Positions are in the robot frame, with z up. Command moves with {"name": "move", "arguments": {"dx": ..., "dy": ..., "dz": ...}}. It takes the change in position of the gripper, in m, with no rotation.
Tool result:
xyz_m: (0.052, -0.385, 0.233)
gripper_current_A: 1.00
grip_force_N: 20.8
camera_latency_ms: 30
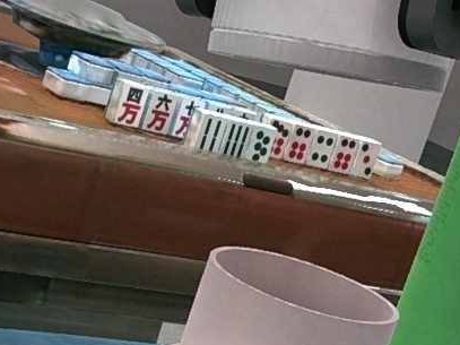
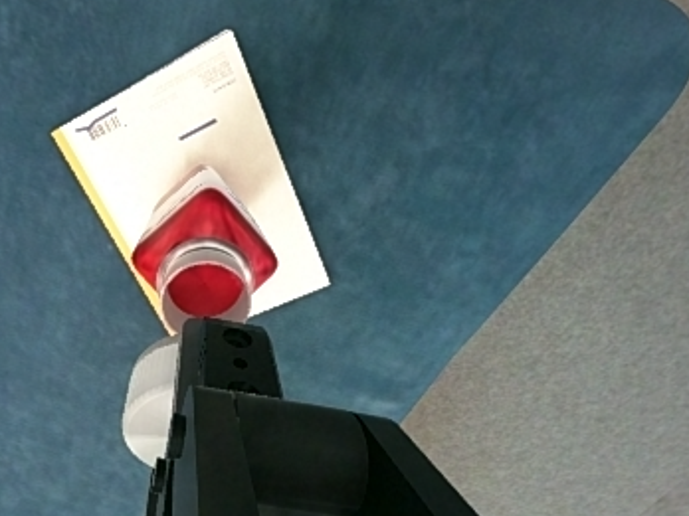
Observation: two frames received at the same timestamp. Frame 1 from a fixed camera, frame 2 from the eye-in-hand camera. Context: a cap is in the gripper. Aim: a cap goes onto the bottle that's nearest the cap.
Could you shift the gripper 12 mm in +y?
{"name": "move", "arguments": {"dx": 0.000, "dy": 0.012, "dz": 0.000}}
